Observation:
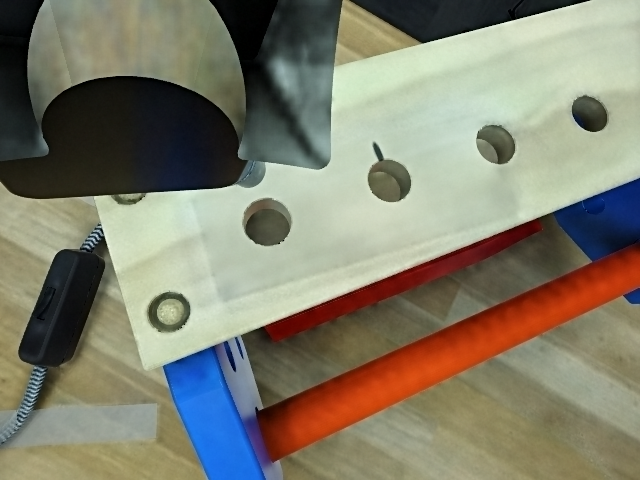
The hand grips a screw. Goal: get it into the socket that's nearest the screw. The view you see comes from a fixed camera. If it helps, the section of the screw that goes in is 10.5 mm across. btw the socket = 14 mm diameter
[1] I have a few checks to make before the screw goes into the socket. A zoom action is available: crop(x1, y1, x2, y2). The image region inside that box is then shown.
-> crop(160, 120, 300, 260)
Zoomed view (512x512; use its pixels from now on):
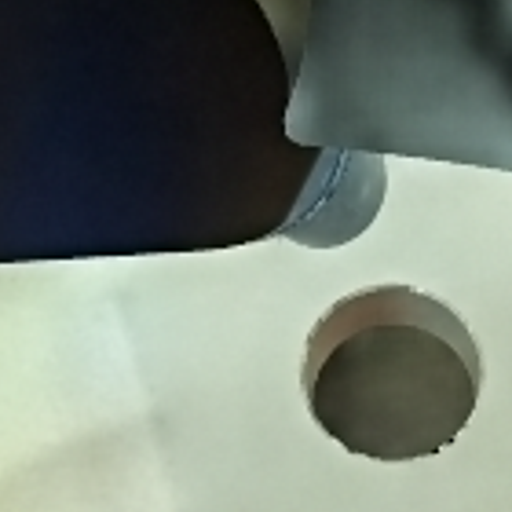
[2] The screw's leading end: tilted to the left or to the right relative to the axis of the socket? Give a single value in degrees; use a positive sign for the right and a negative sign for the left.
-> 24.6
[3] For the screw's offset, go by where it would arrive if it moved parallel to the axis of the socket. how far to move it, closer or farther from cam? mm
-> closer, 3.4 mm
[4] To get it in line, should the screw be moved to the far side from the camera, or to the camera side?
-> To the camera side, 3.4 mm.
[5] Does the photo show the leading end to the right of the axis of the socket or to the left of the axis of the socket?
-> left
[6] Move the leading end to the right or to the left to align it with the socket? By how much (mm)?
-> right, 3.0 mm
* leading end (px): (332, 189)
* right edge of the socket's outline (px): (481, 365)
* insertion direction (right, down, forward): [-0.13, 0.20, 0.97]
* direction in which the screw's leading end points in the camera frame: [0.29, 0.12, 0.95]
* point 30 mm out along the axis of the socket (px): (389, 241)
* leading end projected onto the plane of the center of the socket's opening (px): (351, 334)
